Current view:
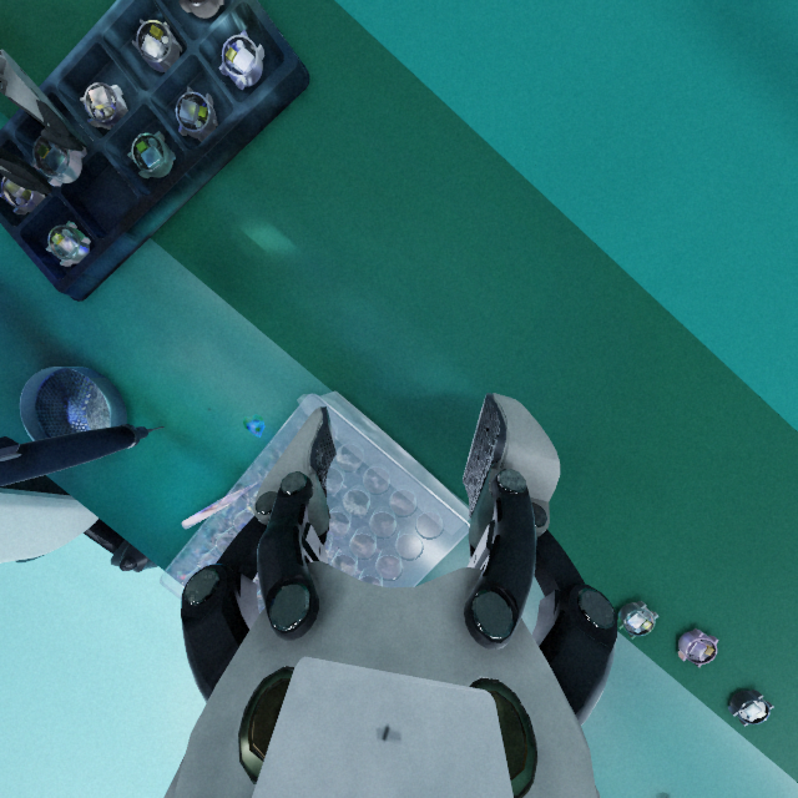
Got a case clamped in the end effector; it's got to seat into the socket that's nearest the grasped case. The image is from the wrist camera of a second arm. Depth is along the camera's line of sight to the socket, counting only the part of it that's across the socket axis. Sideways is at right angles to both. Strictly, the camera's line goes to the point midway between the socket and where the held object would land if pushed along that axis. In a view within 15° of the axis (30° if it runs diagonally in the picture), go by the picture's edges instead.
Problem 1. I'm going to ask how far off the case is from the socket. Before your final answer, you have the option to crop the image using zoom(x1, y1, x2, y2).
zoom(0, 60, 230, 290)
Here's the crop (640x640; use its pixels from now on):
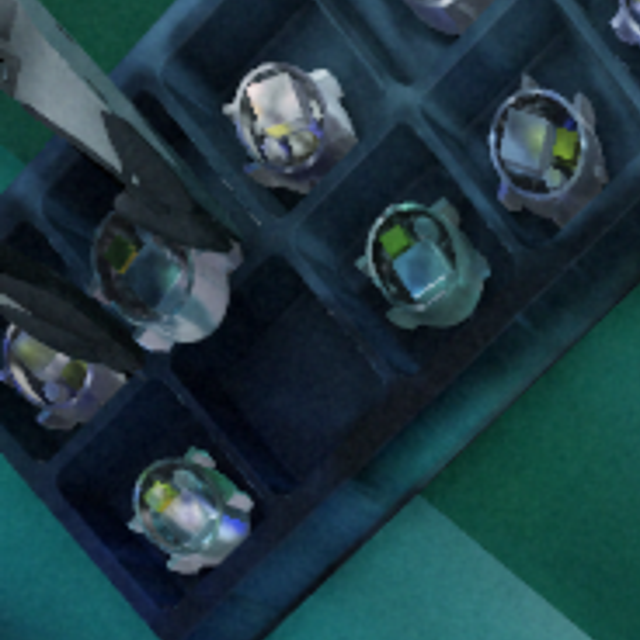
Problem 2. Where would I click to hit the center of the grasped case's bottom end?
(182, 287)
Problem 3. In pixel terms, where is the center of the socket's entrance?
(278, 376)
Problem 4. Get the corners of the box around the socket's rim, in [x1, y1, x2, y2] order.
[165, 246, 393, 501]
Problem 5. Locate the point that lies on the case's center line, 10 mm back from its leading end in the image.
(141, 263)
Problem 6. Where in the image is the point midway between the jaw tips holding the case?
(191, 296)
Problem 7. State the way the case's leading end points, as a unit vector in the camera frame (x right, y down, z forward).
[0.05, -0.12, 0.99]
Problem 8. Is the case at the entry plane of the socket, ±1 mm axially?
No
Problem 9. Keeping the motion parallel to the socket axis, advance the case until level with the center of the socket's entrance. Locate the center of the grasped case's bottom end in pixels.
(256, 331)
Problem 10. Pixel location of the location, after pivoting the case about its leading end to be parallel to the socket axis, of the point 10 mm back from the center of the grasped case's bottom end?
(141, 263)
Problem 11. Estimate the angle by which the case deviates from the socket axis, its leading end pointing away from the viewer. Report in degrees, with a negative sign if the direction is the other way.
0
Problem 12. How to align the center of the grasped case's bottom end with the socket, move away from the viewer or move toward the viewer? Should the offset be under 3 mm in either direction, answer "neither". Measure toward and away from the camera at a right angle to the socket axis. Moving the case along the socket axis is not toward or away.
Toward
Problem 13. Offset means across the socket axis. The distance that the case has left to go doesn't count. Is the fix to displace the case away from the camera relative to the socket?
No
